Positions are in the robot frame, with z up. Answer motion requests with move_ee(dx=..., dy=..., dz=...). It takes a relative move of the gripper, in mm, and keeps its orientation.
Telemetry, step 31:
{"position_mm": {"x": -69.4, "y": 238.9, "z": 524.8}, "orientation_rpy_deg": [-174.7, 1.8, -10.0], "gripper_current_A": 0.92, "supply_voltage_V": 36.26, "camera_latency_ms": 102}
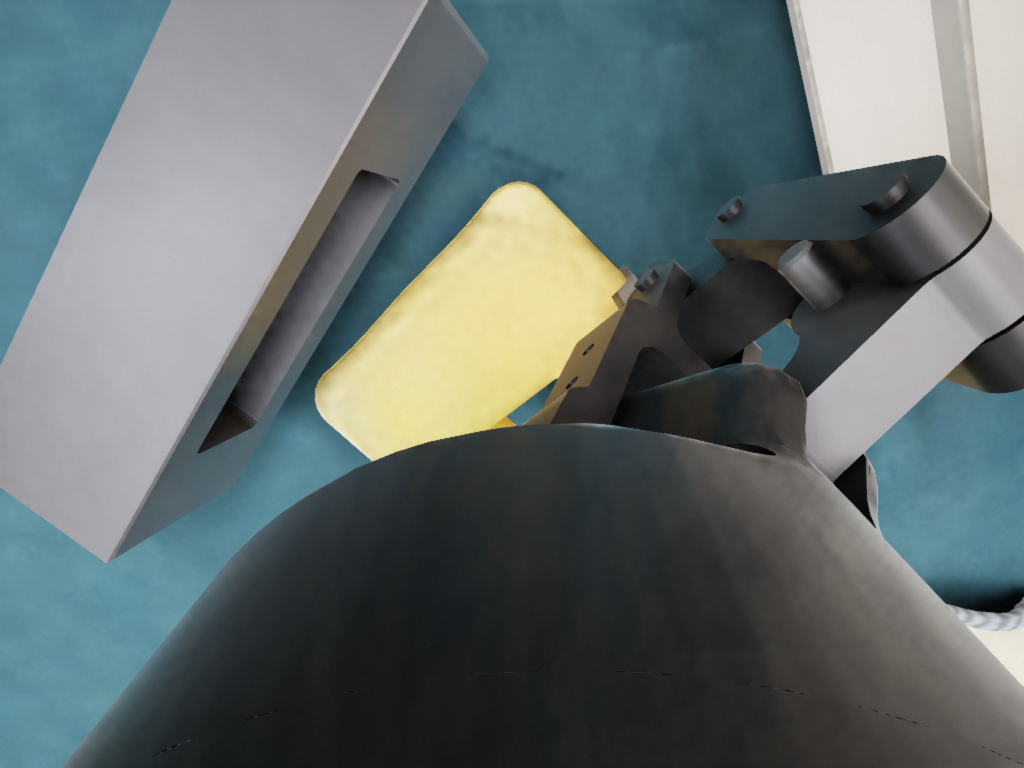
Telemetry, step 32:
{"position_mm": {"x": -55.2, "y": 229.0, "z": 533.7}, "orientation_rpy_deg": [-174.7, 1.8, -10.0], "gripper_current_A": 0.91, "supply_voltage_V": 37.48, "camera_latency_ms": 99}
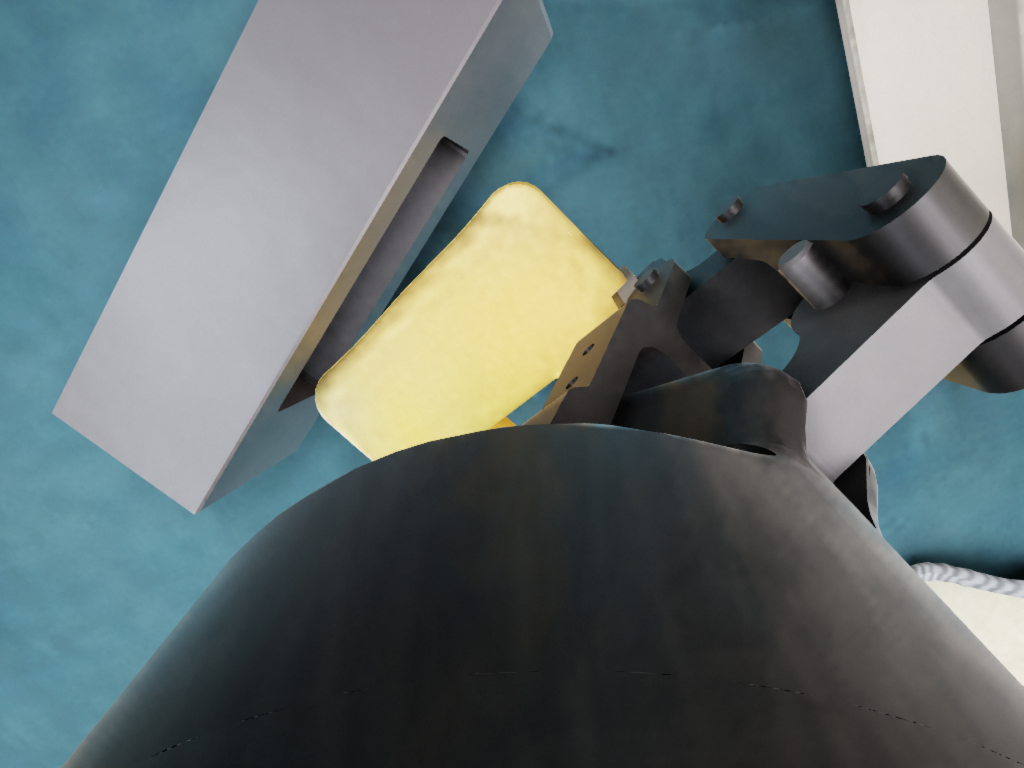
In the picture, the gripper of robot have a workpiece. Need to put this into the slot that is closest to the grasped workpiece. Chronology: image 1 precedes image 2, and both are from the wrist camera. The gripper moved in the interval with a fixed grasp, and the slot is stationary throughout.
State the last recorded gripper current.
0.91 A
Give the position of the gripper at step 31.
{"x": -69.4, "y": 238.9, "z": 524.8}
